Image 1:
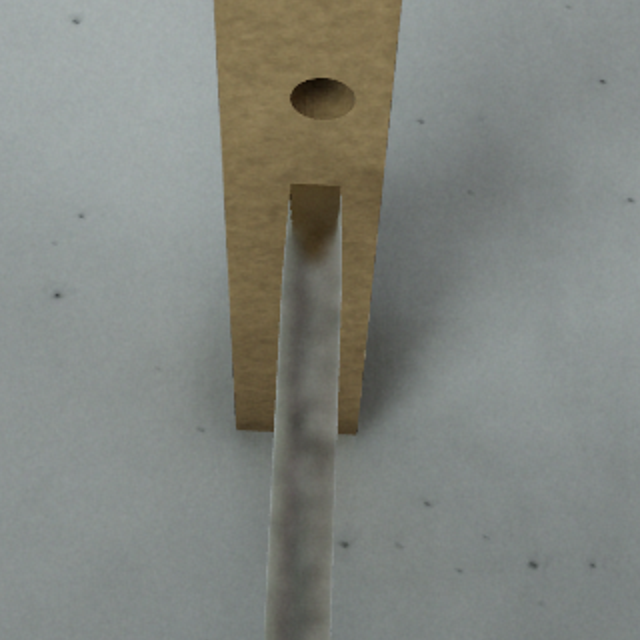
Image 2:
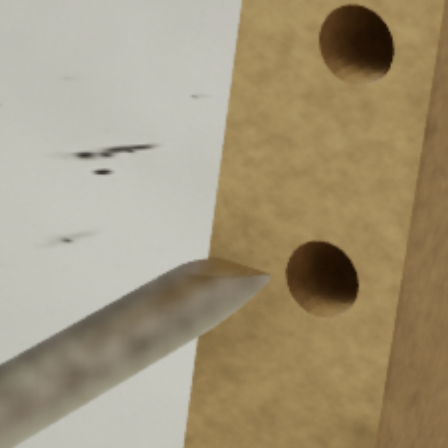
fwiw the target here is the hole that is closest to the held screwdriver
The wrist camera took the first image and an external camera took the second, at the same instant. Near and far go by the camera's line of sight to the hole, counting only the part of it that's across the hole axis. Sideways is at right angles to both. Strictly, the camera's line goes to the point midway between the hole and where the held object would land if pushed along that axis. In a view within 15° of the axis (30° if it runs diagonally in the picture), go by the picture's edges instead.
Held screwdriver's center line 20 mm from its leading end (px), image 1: (306, 397)
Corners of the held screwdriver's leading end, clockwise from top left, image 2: (217, 251), (271, 269), (269, 286), (214, 269)
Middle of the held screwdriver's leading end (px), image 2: (243, 269)
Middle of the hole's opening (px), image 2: (322, 279)
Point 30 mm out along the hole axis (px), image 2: (116, 408)
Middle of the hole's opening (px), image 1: (322, 99)
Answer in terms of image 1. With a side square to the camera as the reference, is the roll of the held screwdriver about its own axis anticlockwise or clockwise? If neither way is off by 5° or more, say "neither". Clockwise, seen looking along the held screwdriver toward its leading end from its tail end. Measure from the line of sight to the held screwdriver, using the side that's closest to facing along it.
neither
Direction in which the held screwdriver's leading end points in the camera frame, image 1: [0.03, -0.89, 0.46]
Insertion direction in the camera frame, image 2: [0.38, -0.33, 0.87]
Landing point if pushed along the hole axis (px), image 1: (320, 64)
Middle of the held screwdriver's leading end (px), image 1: (315, 186)
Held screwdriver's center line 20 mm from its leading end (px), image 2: (97, 353)
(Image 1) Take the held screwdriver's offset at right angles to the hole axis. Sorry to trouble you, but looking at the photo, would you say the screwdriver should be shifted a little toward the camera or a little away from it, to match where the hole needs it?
away
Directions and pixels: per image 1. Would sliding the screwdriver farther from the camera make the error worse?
No
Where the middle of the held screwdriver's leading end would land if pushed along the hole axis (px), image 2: (327, 219)
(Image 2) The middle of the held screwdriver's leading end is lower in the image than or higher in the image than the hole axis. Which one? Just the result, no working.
Higher
